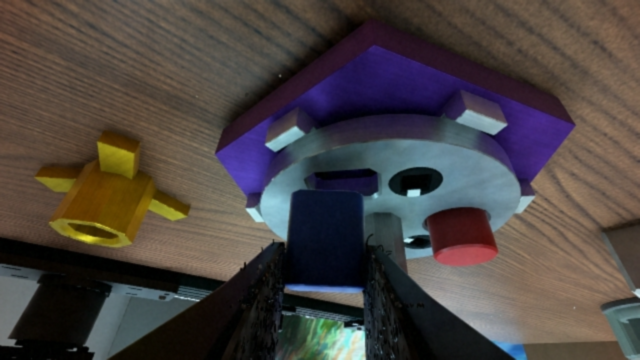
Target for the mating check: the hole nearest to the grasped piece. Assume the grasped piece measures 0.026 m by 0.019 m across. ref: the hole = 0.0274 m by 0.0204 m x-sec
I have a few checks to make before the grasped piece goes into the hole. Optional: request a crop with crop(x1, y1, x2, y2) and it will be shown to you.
crop(230, 120, 410, 300)
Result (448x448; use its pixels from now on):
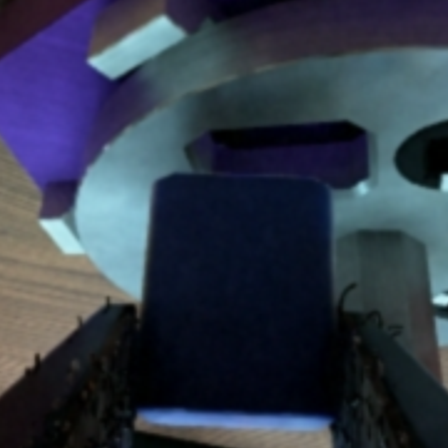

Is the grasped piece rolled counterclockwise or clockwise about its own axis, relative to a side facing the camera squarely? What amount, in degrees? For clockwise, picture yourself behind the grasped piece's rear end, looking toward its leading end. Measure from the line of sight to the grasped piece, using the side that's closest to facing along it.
0°

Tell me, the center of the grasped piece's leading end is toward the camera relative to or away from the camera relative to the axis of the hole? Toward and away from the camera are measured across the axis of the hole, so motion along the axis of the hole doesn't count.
toward

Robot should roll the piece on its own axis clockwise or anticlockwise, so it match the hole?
anticlockwise

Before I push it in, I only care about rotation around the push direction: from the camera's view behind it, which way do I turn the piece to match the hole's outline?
Counterclockwise

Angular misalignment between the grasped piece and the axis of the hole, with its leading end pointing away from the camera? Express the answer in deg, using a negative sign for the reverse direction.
-9

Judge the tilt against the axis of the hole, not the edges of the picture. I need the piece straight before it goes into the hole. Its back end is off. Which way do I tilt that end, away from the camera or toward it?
Toward the camera.

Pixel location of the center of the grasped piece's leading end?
(241, 196)

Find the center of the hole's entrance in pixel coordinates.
(283, 167)

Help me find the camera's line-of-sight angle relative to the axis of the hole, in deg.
57°

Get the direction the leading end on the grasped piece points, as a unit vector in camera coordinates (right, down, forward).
[0.04, -0.90, 0.43]

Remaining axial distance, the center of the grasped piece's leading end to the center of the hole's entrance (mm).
7.5 mm

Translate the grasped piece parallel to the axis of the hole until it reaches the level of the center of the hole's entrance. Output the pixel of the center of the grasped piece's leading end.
(243, 156)

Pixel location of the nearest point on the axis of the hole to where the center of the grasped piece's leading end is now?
(283, 207)

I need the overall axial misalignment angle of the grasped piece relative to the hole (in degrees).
9°
